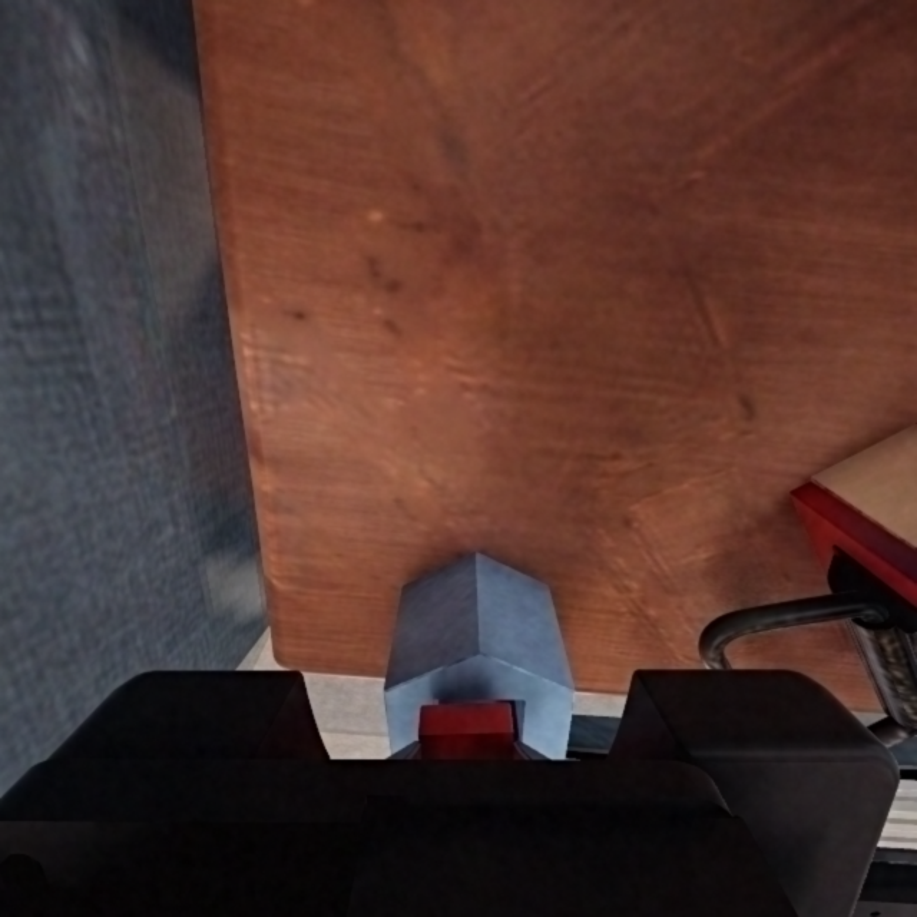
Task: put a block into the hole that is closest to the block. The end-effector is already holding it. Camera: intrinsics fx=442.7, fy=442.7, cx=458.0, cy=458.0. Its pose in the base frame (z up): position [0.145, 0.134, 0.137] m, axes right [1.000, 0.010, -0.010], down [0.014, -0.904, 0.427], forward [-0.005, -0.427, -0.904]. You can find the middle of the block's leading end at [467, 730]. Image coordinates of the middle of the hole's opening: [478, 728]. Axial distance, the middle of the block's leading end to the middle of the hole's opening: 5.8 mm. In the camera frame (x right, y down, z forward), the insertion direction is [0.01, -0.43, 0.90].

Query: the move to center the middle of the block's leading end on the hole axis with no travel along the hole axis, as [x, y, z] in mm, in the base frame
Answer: [4.1, -7.8, 0.0]

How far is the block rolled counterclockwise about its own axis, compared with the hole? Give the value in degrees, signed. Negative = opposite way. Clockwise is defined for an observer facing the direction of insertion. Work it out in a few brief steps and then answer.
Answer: Across its leading end, its midline runs from [424, 731] to [510, 728]
Matched to the hole, that would run from [424, 730] to [510, 730]
So it's rolled about 3° counterclockwise
So: 3

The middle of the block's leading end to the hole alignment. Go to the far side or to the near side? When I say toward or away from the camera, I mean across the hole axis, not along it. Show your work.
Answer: Leading end at [467, 730], hole at [478, 728]
Gap along the axis ≈ 5.8 mm
Pushed straight in, it lands at [467, 713]
Its miss has a component of 14.9 px to the near side
Scale that way ≈ 1.86 px/mm
Offset = 14.9 / 1.86 = 8.0 mm
So: far side

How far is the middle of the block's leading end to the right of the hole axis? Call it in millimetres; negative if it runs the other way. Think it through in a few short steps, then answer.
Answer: Leading end at [467, 730], hole at [478, 728]
Gap along the axis ≈ 5.8 mm
Pushed straight in, it lands at [467, 713]
Its miss has a component of 11.0 px left
Scale that way ≈ 2.86 px/mm
Offset = 11.0 / 2.86 = 3.8 mm
So: -3.8

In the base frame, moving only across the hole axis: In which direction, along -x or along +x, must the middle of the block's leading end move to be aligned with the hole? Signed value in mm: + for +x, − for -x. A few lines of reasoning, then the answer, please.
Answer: Move right ≈ 3.8 mm, along [1.00, 0.04, 0.00]
Move to the far side ≈ 8.0 mm, along [0.04, -1.00, 0.00]
x: 3.8 × 1.0 + 8.0 × 0.04 = 4.1 mm
So: 4.1

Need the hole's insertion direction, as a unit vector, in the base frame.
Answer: [0.00, 0.00, -1.00]

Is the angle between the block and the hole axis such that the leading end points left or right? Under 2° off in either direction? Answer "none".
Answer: none
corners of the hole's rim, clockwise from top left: [432, 699], [525, 699], [521, 754], [435, 754]
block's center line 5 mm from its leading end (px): [467, 745]
